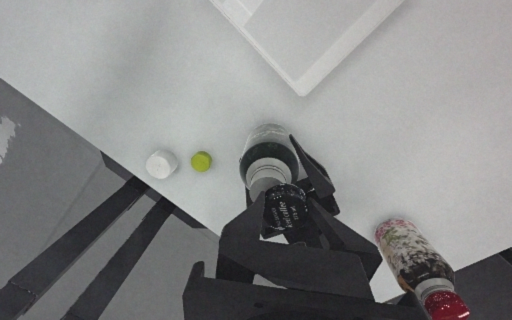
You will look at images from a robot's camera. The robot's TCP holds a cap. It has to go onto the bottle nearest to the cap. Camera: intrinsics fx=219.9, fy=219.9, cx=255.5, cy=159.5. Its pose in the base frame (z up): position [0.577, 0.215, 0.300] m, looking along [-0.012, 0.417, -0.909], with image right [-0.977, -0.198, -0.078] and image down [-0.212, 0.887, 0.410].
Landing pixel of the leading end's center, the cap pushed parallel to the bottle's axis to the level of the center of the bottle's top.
[283, 197]

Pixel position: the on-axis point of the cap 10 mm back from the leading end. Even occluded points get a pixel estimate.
[284, 207]

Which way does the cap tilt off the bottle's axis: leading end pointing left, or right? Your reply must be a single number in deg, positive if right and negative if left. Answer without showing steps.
-1

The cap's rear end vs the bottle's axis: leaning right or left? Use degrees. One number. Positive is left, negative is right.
-1

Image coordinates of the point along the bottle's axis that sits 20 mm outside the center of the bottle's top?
[267, 206]

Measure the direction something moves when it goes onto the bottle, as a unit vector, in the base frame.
[0.00, 0.00, -1.00]

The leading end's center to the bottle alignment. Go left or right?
left

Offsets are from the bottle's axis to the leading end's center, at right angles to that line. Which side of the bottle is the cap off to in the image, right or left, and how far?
Right, 14.2 mm

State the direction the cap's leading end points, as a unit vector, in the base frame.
[0.03, -0.04, -1.00]

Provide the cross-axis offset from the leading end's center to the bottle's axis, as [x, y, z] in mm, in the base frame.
[14.9, -1.1, 0.0]

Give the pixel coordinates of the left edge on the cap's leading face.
[262, 200]

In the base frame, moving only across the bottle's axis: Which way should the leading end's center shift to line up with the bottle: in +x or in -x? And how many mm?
+x, 14.9 mm

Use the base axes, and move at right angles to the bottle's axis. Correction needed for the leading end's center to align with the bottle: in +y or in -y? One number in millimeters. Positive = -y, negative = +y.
1.1

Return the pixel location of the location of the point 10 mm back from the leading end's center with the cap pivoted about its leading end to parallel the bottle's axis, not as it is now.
[284, 207]

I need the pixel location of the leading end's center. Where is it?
[284, 200]

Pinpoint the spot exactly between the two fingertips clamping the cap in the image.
[284, 200]

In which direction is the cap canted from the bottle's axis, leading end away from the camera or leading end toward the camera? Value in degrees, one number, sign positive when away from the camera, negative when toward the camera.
-2

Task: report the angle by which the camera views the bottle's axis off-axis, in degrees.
33°

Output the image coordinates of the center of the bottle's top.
[268, 193]

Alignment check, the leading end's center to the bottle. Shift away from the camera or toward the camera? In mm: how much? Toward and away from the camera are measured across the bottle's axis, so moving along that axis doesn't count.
toward, 4.7 mm

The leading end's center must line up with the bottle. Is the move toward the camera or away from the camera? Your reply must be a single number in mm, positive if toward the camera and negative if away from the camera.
4.7
